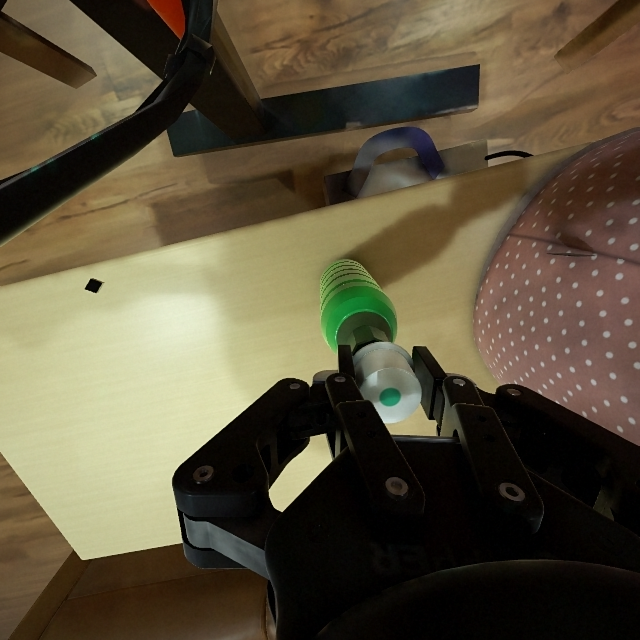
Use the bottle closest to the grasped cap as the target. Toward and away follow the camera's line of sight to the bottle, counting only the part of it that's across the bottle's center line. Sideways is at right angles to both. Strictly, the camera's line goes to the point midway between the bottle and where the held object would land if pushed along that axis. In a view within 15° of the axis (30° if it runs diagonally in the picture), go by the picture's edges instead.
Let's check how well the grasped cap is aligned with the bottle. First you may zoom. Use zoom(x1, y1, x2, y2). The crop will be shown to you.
zoom(320, 280, 460, 420)
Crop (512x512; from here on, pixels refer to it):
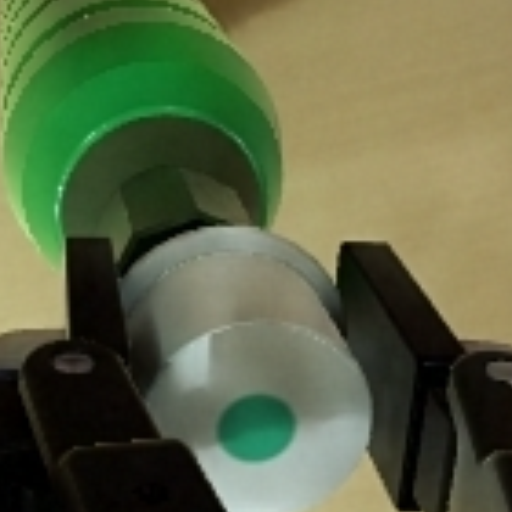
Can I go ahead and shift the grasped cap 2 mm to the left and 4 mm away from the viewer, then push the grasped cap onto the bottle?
Yes. It's already straight, so go ahead.
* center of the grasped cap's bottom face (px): (220, 337)
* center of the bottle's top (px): (189, 291)
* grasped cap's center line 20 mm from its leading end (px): (251, 413)
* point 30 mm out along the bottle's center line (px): (227, 390)
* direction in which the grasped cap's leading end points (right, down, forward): [-0.01, -0.33, 0.94]
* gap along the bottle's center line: 22 mm
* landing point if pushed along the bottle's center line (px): (193, 269)
